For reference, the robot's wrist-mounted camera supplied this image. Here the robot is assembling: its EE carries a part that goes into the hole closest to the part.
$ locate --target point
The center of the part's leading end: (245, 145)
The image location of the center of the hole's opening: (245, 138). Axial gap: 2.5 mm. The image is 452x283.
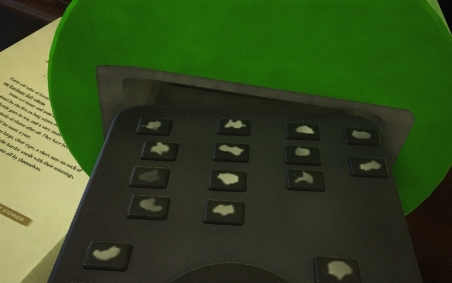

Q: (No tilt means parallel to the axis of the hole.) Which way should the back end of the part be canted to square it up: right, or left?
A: It should be canted left.

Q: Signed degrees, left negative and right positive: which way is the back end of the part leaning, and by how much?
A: +4°

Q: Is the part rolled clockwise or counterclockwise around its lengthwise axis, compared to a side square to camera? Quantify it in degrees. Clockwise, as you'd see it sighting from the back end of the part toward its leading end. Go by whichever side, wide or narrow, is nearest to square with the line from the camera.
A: counterclockwise, 1°

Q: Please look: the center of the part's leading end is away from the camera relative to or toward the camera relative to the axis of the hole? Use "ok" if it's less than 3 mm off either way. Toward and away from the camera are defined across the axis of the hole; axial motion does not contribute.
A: ok

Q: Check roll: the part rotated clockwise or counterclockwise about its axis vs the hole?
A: counterclockwise

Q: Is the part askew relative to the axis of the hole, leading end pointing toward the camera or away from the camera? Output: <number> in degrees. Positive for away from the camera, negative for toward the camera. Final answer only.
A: 1

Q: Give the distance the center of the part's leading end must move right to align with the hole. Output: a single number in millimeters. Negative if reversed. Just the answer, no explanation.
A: -0.2

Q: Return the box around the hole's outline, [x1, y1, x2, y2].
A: [121, 74, 387, 194]

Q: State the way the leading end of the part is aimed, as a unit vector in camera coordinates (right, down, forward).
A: [0.07, -0.66, 0.74]

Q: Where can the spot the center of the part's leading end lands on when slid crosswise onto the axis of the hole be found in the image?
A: (244, 145)

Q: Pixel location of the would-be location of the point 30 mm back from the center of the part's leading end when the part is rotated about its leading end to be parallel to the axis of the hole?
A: (227, 251)

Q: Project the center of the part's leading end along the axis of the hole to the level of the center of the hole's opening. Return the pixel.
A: (246, 137)

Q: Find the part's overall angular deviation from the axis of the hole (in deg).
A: 4°
